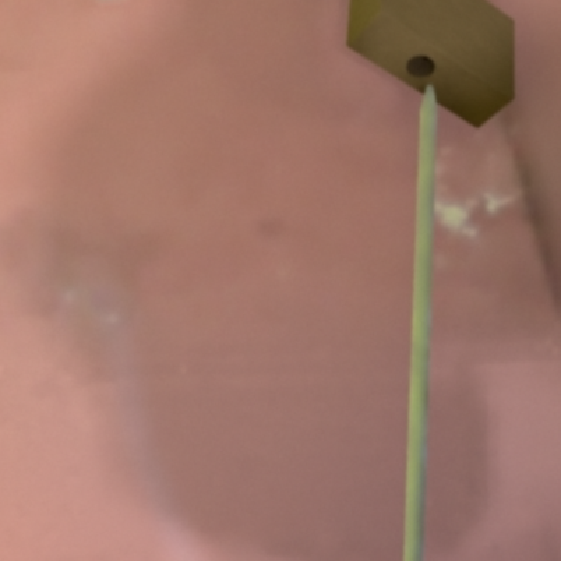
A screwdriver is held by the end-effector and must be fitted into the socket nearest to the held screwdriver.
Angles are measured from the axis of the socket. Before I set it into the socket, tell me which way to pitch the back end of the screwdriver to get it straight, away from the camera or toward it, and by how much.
Toward the camera by 2°
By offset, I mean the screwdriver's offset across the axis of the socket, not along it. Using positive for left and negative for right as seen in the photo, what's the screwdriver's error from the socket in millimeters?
-2.5 mm
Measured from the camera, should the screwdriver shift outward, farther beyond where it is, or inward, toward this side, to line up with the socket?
Outward
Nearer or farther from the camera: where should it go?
farther
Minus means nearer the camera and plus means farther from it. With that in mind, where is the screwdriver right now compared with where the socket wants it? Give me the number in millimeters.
-1.6 mm
